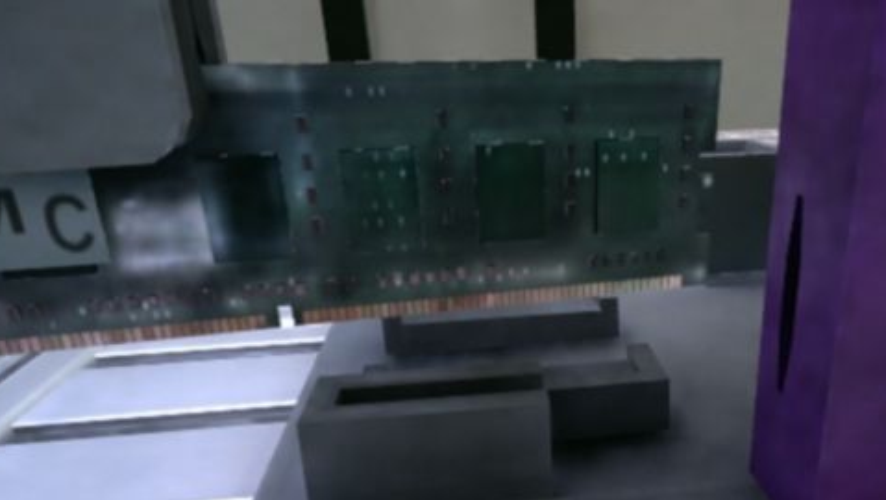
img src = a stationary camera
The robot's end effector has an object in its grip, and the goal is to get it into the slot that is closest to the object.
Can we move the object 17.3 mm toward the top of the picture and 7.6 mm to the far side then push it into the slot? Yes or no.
No. That move goes the wrong way. Swing the object's tail end 8° to the far side, pivoting on its leading end. Move the object 17.3 mm toward the bottom of the picture and 7.6 mm to the far side. Then push it straight in.
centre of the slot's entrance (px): [789, 298]
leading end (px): [711, 177]
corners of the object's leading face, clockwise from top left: [717, 57], [722, 58], [706, 284], [702, 282]
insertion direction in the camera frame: [0.99, -0.08, 0.13]
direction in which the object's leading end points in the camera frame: [0.96, -0.11, 0.26]
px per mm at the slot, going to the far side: 3.1
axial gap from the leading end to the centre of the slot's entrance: 13.9 mm
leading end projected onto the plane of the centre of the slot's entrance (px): [811, 172]
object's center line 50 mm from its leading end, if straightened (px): [317, 197]
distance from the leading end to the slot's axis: 18.9 mm
